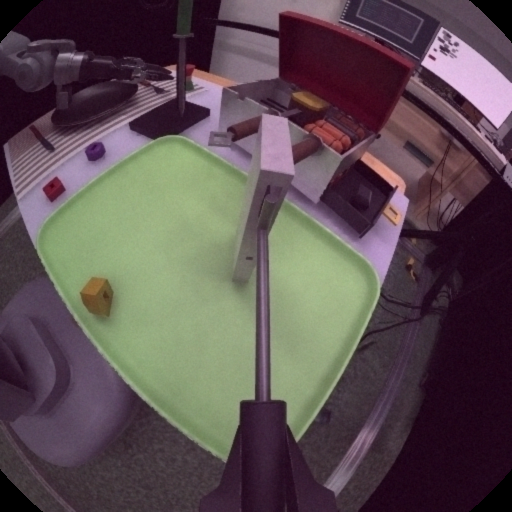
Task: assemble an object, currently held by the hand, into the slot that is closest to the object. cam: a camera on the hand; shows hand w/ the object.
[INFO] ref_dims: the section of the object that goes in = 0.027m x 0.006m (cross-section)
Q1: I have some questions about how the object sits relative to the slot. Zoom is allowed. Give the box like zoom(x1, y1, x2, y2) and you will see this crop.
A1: zoom(140, 150, 400, 410)
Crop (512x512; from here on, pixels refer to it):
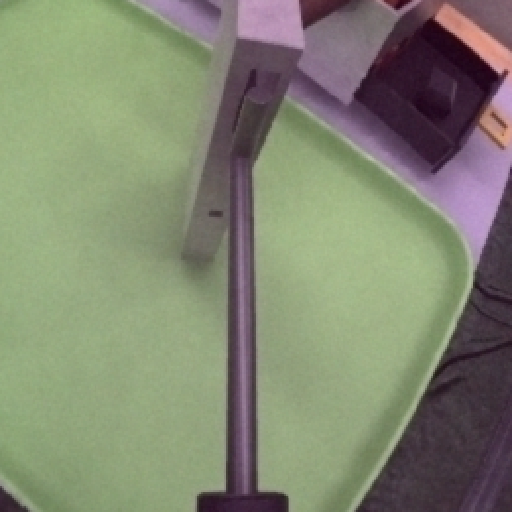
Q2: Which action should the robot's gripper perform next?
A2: Tilt the object's back end 5° to the far side, pivoting on its leading end. Move the object 1.5 mm right. Then push it straight in.
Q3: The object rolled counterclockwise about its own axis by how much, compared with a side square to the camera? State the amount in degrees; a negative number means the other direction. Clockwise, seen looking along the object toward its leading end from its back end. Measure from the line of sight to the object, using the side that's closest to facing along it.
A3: -12
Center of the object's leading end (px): (248, 122)
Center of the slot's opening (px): (253, 106)
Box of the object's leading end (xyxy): [230, 86, 268, 153]
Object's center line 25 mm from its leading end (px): (249, 201)
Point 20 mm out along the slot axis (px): (253, 167)
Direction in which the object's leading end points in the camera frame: [0.01, -0.85, 0.53]
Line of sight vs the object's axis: 47°
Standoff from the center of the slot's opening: 5.8 mm
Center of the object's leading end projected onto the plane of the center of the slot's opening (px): (248, 106)
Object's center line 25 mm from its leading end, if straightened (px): (246, 205)
